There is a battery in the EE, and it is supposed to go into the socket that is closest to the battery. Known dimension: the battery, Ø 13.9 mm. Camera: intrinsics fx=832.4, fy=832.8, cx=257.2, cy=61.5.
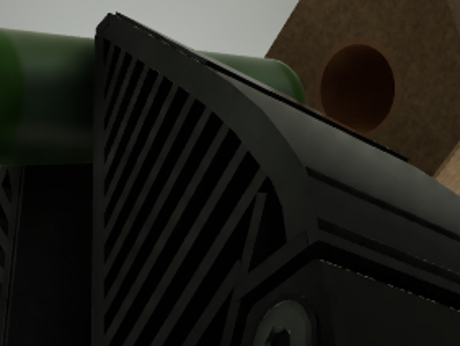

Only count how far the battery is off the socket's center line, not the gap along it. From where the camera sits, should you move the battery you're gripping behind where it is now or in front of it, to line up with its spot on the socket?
Behind

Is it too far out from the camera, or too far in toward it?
Too far in toward the camera, 3.6 mm.

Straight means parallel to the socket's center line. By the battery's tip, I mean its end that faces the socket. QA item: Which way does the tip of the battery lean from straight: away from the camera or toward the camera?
The tip leans 2.0° away from the camera.

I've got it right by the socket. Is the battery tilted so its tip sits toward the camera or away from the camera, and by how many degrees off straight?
Tip away from the camera, 2.0°

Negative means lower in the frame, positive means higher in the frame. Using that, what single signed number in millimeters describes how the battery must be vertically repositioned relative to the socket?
+3.9 mm

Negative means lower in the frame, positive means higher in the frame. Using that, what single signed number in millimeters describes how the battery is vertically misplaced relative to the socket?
-3.9 mm

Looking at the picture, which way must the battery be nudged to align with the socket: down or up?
Up
